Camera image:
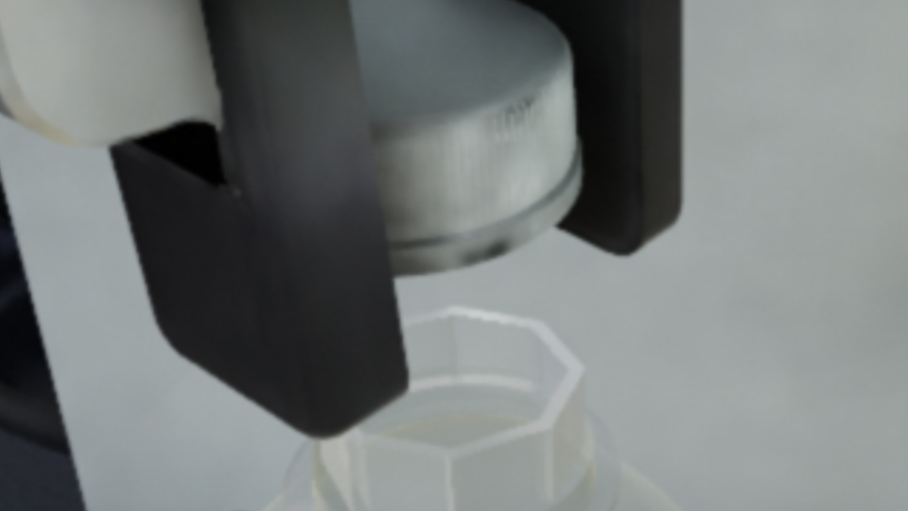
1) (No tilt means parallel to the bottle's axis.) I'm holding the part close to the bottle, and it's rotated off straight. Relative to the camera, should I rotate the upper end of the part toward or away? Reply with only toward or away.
away

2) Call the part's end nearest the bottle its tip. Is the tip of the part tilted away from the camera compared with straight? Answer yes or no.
yes

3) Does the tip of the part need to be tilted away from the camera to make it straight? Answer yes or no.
no

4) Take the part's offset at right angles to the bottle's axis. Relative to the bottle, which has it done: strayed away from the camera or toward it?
away

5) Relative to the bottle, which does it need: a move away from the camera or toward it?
toward

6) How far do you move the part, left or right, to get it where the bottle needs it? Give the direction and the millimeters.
3 mm right

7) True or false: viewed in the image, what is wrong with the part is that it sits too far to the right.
False

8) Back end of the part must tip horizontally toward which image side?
Right

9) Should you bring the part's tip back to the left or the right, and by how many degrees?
The left, 2°
